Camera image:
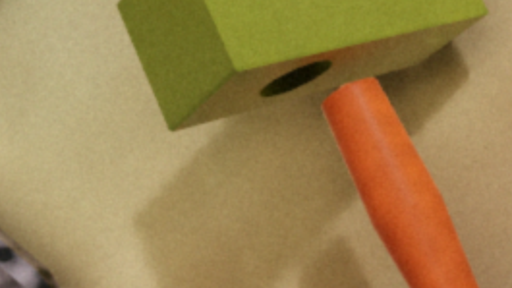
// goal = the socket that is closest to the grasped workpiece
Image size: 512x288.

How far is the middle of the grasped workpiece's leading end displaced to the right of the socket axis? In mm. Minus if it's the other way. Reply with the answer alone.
7.9
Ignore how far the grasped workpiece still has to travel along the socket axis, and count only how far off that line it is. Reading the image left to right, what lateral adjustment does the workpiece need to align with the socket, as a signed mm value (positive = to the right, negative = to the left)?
-7.9 mm
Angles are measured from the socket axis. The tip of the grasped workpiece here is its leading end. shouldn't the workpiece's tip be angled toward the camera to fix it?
yes
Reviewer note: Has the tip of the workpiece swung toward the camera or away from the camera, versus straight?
The tip has swung 3.0° away from the camera.
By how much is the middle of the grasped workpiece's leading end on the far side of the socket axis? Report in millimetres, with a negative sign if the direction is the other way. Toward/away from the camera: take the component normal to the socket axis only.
1.3
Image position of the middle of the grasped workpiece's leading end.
(344, 83)
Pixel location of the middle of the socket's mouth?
(296, 78)
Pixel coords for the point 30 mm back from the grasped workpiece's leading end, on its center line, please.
(415, 226)
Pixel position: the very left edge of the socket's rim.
(259, 95)
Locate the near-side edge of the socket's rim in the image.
(291, 70)
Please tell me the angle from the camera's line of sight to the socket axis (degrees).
77.0°
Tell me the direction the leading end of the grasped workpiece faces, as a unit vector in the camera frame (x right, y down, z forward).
[-0.45, -0.86, 0.25]
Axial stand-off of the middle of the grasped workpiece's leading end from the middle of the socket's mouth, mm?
4.6 mm
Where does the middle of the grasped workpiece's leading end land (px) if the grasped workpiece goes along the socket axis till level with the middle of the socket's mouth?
(334, 62)
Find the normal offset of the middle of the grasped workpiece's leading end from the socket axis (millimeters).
8.0 mm
